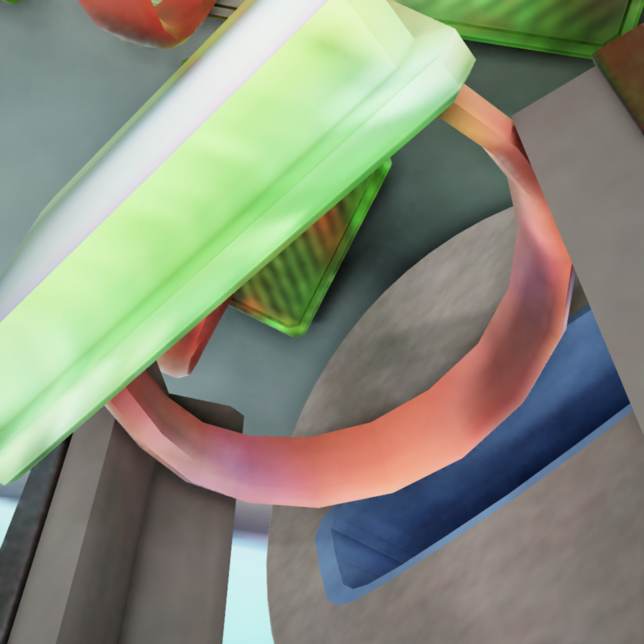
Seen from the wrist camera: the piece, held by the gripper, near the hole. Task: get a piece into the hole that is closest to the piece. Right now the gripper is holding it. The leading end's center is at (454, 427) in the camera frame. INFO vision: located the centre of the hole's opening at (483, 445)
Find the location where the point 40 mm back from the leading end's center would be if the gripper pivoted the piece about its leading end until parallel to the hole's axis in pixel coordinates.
(184, 236)
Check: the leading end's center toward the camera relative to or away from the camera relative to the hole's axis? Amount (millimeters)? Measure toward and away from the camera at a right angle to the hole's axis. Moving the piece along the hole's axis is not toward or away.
toward, 0.7 mm
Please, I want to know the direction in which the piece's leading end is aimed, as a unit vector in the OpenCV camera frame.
[0.65, 0.60, 0.46]
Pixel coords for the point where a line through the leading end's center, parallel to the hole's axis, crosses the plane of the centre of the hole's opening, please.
(485, 450)
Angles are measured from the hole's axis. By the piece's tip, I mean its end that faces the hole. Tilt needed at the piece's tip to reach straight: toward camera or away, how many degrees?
Away, 3°
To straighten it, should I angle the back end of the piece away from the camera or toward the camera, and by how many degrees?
Toward the camera, 3 degrees
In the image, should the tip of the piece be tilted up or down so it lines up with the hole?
up
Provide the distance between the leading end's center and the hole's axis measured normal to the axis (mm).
0.8 mm
